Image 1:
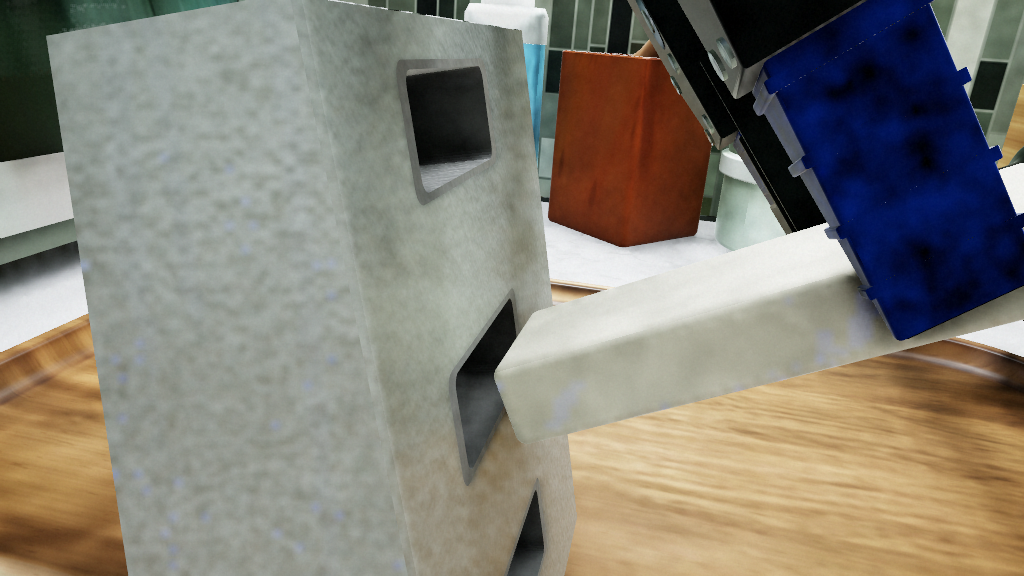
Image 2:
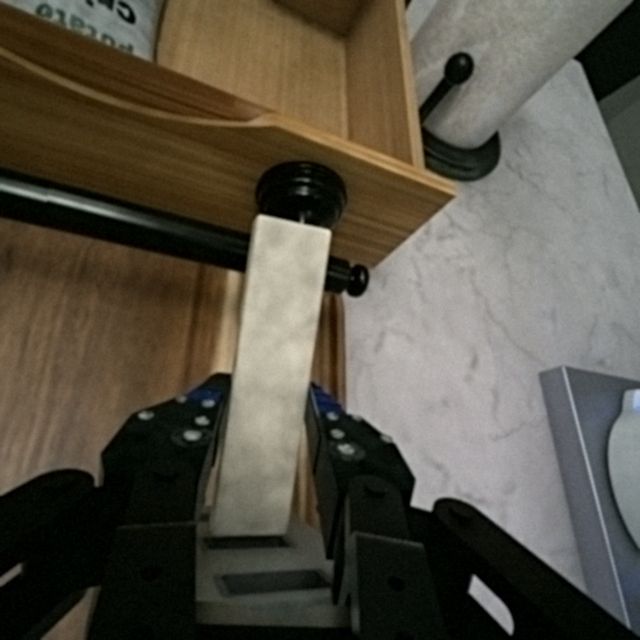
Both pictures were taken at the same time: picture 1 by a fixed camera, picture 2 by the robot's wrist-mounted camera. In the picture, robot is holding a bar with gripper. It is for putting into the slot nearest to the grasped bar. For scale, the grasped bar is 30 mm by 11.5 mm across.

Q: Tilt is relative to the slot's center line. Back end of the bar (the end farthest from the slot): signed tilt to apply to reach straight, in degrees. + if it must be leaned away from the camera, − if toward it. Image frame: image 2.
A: 14°

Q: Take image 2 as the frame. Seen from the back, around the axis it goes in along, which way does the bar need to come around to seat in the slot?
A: Counterclockwise

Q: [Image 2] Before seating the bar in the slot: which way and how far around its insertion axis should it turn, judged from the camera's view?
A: counterclockwise 5°

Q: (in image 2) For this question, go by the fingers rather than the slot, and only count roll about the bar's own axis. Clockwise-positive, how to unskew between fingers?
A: +10°

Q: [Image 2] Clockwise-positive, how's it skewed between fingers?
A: -10°
